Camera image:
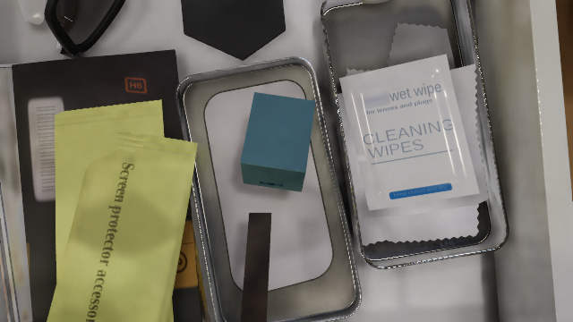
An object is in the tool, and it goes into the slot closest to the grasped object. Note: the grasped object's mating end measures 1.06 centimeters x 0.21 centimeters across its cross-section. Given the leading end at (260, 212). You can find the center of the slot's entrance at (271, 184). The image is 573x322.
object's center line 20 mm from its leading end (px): (258, 256)
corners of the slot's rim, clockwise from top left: (259, 181), (283, 184), (283, 186), (260, 183)
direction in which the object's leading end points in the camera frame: [0.03, -0.91, 0.40]
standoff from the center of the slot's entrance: 1.70 cm
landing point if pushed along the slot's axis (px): (266, 179)

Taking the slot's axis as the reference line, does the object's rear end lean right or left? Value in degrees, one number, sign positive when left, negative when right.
-6.4

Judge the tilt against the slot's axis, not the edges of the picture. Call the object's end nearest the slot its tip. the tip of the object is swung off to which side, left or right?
left

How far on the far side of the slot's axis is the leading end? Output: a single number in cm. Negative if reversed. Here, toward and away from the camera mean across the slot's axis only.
-0.57
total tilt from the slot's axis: 6.5°
